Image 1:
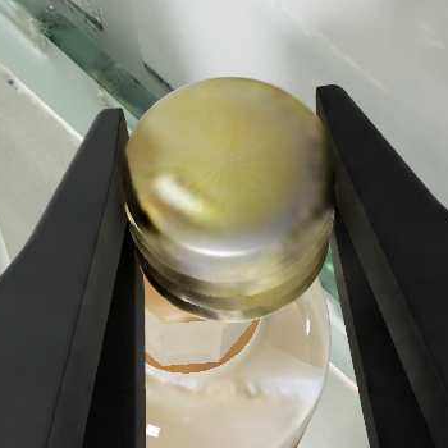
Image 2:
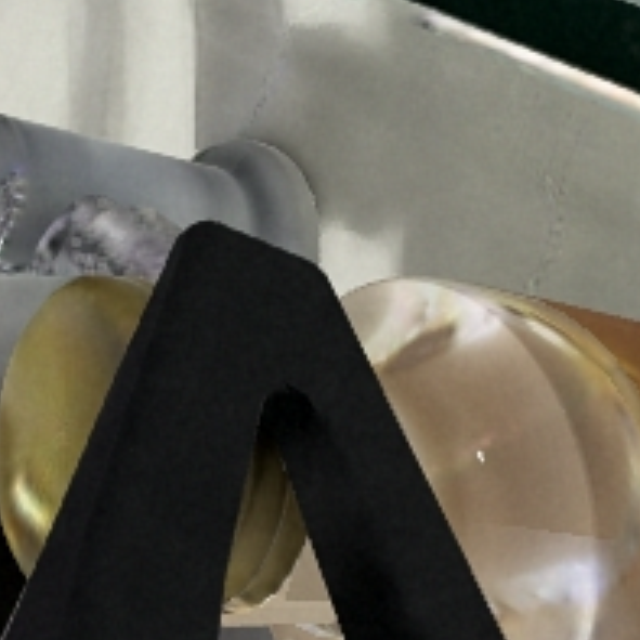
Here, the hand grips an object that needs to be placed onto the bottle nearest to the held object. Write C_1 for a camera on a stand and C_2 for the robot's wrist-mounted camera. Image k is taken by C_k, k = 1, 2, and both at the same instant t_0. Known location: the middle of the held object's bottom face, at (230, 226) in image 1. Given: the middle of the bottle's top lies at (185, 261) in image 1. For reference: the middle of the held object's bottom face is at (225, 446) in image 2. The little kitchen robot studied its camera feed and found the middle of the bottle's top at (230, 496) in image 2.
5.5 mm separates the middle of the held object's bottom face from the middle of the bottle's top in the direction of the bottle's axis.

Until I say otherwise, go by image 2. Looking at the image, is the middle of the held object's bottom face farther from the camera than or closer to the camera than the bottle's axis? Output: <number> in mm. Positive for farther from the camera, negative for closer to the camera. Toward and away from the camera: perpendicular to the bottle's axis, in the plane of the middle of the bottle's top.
-5
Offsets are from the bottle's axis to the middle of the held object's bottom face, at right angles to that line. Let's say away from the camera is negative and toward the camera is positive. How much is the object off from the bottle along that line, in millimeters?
+5 mm
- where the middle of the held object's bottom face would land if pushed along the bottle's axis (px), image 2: (268, 449)
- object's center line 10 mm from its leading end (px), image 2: (137, 438)
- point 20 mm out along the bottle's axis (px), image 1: (186, 197)
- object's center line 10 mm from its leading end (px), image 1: (227, 192)
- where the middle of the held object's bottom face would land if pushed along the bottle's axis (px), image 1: (228, 243)
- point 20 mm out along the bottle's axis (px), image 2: (63, 486)
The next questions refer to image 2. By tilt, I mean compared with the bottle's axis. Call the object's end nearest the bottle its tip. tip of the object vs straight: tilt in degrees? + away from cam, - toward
-5°
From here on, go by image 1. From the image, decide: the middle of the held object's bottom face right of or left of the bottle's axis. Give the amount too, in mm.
6 mm right
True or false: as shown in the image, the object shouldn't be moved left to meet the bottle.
False
